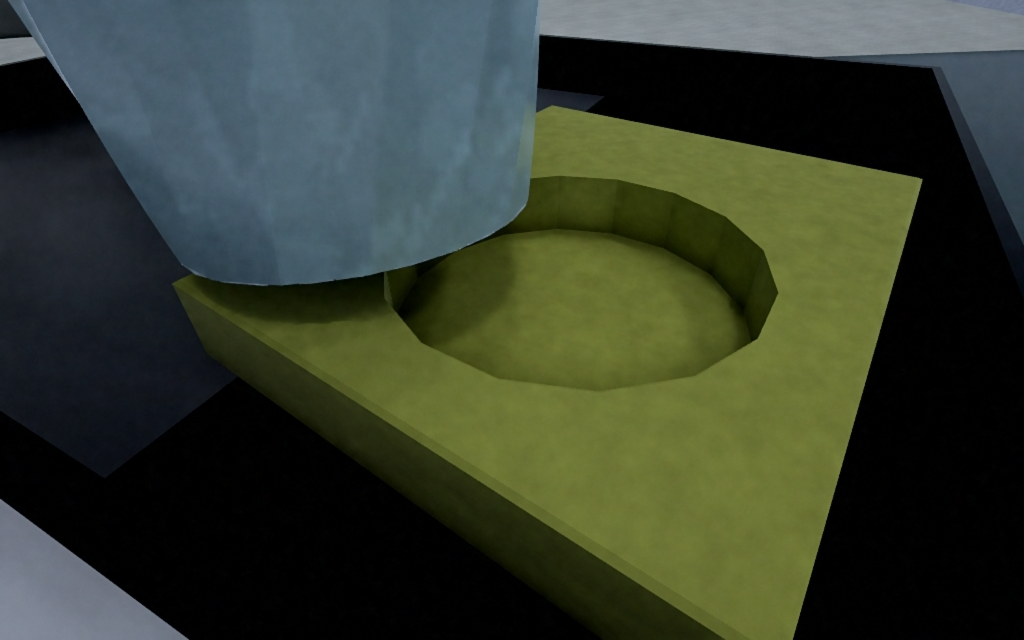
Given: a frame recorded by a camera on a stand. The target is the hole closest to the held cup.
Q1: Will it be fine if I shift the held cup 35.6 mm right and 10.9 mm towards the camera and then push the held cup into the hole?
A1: Not yet. Swing the held cup's upper end 4° right and 8° towards the camera, pivoting on its lower end. Then make that move, and push it straight in.
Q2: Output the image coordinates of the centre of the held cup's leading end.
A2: (362, 209)
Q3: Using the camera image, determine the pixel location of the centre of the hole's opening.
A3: (573, 252)
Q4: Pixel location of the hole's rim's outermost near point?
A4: (625, 390)
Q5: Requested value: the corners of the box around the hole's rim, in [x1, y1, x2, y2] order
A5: [383, 175, 773, 391]
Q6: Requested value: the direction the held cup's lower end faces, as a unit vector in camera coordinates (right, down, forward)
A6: [0.09, 0.86, 0.51]
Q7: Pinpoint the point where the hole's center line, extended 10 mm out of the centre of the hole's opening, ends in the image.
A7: (577, 198)
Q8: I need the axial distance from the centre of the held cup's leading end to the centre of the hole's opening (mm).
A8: 5.1 mm
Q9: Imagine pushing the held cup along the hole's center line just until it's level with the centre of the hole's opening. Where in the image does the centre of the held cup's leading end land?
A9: (367, 234)
